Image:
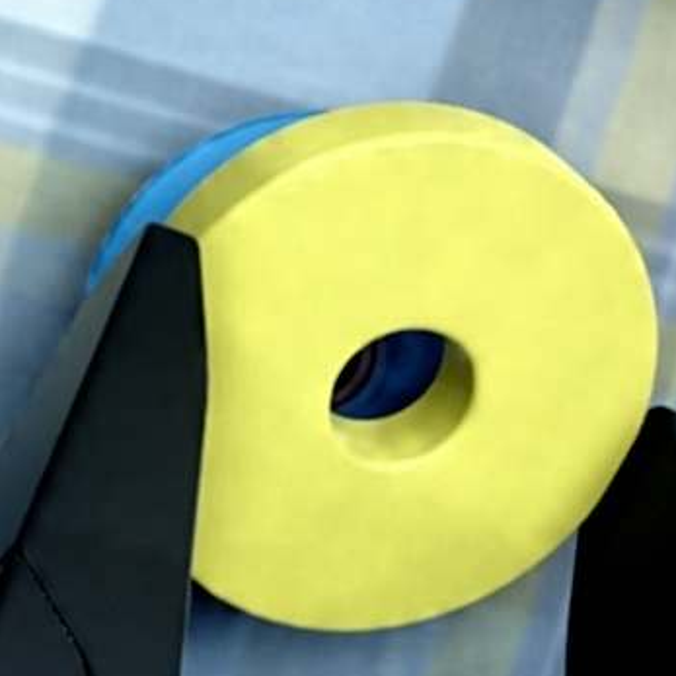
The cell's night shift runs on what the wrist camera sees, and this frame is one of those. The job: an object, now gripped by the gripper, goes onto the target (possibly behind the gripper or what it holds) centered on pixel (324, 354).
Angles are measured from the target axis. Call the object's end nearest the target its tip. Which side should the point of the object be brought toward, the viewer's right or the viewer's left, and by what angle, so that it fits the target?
The viewer's right, 9°

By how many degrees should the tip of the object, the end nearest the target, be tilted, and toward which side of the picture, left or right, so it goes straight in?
9° to the right

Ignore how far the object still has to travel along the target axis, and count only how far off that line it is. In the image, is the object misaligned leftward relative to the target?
No

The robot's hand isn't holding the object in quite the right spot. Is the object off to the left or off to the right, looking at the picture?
It's off to the right.

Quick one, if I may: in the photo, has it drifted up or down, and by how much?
Up, 1.1 mm

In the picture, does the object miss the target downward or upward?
It misses upward in the picture.

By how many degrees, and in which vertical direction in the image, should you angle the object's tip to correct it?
23° down
